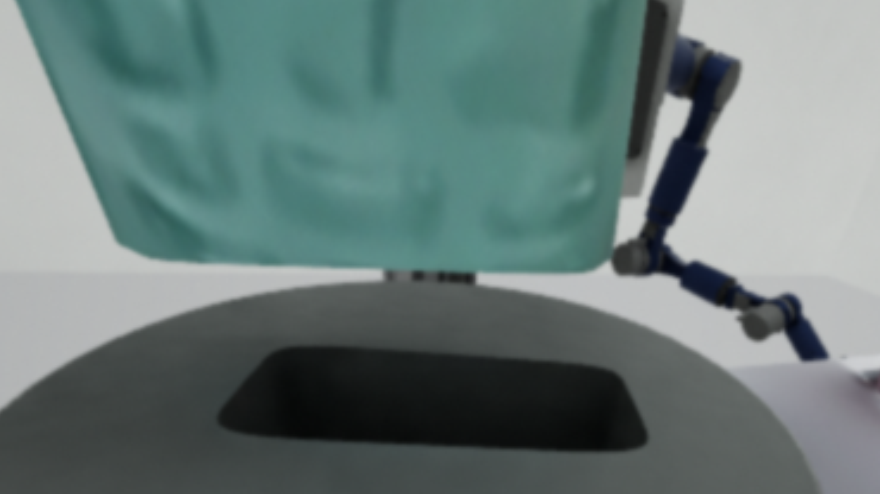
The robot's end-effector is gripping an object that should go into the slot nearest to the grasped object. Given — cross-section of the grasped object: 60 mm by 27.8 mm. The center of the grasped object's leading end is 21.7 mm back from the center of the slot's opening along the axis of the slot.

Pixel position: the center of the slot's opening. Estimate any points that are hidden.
(450, 393)
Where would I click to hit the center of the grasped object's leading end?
(392, 240)
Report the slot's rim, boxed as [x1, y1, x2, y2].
[198, 341, 658, 456]
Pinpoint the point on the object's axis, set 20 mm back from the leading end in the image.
(372, 68)
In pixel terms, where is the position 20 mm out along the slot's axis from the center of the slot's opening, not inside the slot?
(453, 267)
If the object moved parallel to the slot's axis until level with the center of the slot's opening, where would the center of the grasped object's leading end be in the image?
(397, 376)
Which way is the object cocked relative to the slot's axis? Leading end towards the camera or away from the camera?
away
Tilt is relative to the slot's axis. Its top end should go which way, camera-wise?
Away from the camera.
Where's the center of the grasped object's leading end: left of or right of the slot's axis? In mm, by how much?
left, 8.3 mm
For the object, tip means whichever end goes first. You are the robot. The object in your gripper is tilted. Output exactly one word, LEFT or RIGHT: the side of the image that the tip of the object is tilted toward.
RIGHT
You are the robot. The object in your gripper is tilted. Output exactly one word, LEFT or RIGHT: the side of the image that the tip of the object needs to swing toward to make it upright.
LEFT
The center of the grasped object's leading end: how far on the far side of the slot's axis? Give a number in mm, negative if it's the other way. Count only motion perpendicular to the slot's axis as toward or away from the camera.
5.4
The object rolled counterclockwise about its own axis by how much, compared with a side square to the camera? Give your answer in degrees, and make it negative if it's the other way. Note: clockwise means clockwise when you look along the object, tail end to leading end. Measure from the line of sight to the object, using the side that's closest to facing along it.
-12
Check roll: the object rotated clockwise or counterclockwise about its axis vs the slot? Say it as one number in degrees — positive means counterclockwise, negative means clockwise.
-1
